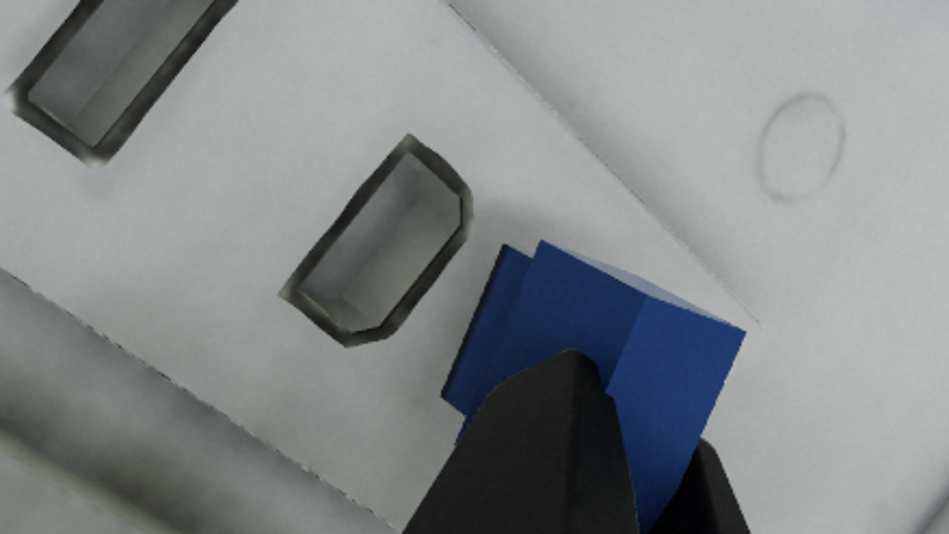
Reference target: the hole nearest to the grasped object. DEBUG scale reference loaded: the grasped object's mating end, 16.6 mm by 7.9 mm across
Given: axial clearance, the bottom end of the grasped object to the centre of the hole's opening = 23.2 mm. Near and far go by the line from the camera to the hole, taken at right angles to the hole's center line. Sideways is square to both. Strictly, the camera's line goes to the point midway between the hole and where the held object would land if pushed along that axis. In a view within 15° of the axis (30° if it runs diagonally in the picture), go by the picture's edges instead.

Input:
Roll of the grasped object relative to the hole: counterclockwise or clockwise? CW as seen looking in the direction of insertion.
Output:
Counterclockwise
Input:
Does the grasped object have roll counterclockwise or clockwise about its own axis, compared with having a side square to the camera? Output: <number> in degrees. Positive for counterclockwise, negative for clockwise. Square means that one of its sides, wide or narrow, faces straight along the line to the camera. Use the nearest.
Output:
12
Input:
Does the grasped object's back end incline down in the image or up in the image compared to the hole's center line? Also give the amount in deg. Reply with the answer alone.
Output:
Up, 1°
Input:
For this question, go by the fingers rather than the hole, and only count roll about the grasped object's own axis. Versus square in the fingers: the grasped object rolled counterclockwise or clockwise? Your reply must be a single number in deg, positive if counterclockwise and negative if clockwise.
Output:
14
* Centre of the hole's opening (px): (388, 249)
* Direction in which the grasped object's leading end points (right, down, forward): [-0.51, -0.33, 0.79]
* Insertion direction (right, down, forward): [-0.51, -0.36, 0.78]
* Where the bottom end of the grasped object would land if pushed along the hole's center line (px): (403, 260)
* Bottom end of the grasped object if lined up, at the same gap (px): (486, 319)
